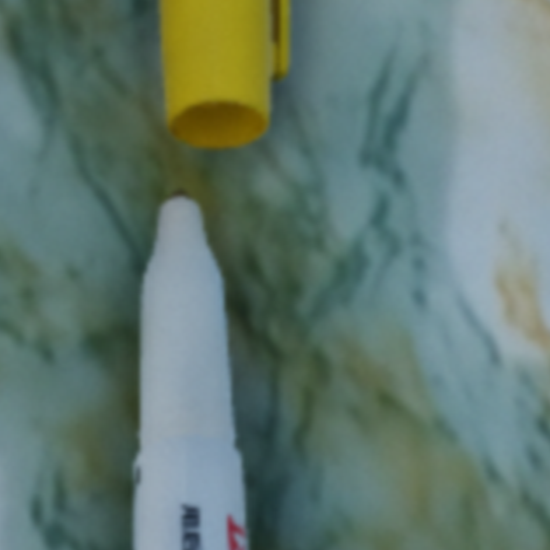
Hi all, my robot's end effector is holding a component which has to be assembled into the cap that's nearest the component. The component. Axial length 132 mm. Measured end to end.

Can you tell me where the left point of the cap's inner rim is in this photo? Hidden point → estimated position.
(173, 127)
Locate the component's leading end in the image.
(179, 191)
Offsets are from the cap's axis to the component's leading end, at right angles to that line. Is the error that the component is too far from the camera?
Yes
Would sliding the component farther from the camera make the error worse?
Yes
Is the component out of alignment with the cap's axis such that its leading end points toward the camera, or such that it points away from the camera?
Away
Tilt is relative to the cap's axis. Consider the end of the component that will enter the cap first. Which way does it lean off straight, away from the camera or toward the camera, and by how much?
Away from the camera, 15°
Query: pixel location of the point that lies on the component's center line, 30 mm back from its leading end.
(187, 436)
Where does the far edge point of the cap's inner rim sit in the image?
(218, 147)
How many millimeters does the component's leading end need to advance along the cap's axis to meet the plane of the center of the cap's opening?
5.4 mm
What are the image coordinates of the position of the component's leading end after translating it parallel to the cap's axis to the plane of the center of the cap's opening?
(178, 144)
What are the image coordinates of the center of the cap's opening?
(218, 125)
